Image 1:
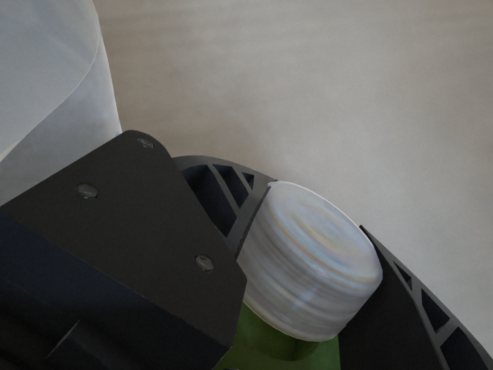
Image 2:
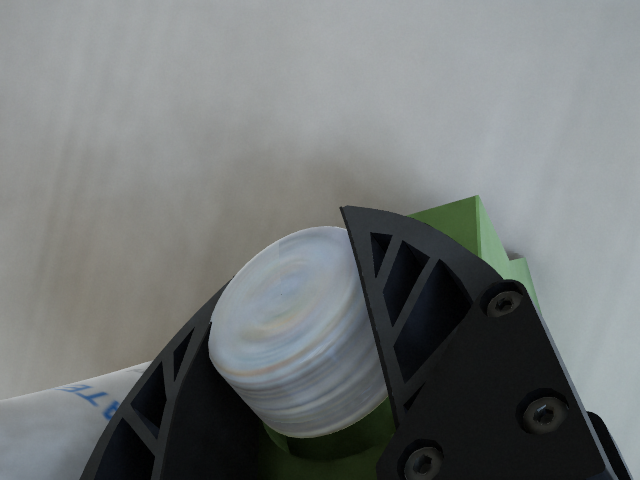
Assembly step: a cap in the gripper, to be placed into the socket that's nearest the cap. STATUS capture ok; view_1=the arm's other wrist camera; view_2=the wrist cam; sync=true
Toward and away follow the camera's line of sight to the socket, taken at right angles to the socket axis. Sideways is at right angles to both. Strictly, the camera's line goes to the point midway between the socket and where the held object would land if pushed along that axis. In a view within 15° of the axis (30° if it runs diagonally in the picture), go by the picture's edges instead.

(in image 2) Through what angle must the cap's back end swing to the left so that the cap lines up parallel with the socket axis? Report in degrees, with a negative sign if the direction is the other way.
-3.6
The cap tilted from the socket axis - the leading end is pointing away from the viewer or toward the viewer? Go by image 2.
toward
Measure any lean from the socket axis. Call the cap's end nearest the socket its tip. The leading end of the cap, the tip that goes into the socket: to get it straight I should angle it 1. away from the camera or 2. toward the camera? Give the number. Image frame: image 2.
1
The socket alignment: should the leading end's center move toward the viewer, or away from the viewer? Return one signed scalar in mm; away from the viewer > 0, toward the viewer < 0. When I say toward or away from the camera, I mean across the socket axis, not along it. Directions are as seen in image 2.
2.4
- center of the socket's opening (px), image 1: (262, 289)
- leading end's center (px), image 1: (281, 278)
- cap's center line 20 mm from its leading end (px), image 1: (323, 228)
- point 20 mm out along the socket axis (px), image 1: (305, 245)
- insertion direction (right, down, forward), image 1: [-0.58, 0.70, 0.41]
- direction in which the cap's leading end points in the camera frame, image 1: [-0.52, 0.75, 0.40]
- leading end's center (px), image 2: (334, 353)
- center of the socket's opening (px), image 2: (345, 369)
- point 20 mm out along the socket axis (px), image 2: (303, 314)
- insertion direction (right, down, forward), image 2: [0.46, 0.67, 0.58]
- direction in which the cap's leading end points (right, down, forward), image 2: [0.52, 0.65, 0.55]
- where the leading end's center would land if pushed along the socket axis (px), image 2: (351, 375)
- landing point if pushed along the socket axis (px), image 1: (264, 296)
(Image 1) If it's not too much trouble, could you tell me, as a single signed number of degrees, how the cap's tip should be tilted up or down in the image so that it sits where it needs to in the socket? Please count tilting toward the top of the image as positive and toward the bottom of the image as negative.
+4.5°
